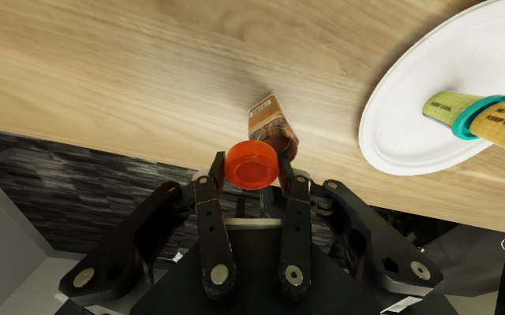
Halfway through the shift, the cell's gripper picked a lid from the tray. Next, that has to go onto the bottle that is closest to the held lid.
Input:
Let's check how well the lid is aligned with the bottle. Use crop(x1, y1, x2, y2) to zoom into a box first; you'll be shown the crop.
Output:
crop(170, 40, 350, 220)
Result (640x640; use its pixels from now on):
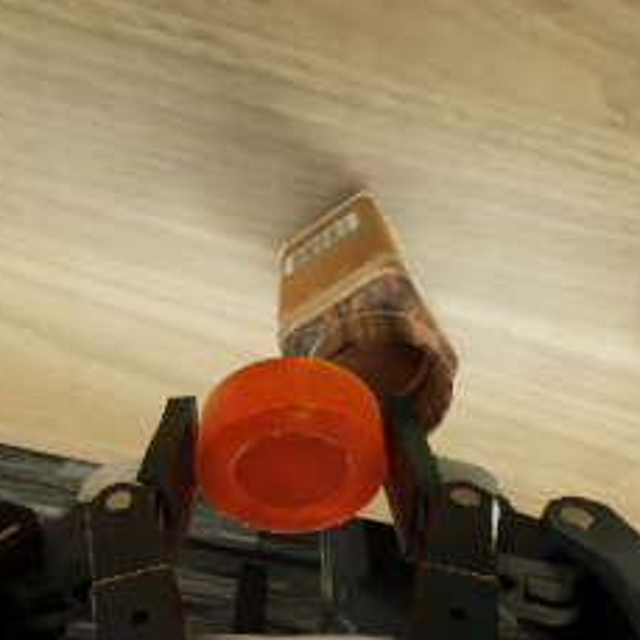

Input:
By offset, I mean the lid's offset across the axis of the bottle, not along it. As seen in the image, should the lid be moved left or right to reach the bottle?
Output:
Right

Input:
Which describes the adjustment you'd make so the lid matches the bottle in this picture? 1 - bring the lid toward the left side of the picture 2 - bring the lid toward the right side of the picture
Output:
2

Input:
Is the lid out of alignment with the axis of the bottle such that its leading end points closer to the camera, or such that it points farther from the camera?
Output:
Closer

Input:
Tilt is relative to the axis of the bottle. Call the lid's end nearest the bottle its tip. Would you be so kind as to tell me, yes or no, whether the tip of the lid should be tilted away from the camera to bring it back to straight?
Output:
Yes

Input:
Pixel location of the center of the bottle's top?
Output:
(379, 398)

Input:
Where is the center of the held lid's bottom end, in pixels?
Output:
(290, 428)

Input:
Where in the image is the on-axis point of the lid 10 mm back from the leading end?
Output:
(291, 457)

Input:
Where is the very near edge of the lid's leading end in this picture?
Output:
(277, 356)

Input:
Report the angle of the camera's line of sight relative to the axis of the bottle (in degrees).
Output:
33.8

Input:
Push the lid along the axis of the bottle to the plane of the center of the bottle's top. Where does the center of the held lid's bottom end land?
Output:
(290, 409)

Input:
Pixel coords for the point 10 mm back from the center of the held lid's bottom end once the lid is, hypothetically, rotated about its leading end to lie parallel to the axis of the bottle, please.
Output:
(289, 453)
